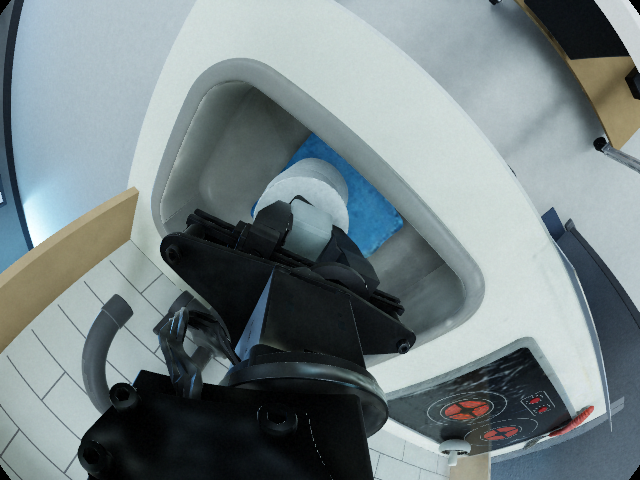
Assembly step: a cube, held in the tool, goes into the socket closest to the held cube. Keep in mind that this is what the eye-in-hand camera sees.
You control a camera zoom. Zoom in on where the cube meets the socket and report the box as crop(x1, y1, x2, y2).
crop(240, 150, 380, 290)
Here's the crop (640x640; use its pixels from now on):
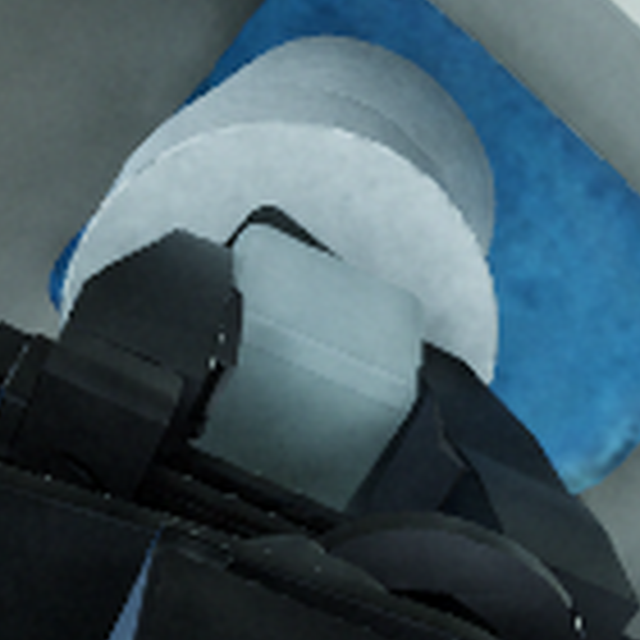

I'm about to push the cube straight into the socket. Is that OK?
No. Swing the cube's back end 6° right and 11° closer to the camera, pivoting on its leading end. Turn it 15° clockwise, as seen from its back end. Move the cube 2.6 mm left and 2.4 mm farther from the camera. Then slide it straight in.
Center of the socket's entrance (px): [278, 342]
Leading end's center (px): [299, 331]
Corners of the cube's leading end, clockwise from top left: [250, 212], [429, 295], [343, 438], [175, 365]
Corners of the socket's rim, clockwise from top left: [264, 196], [428, 329], [292, 476], [130, 355]
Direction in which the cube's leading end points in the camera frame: [0.05, -0.55, 0.83]
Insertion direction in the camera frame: [-0.06, -0.39, 0.92]
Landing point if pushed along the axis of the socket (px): [298, 324]
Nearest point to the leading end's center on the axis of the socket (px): [278, 349]
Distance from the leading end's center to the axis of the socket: 3.6 mm
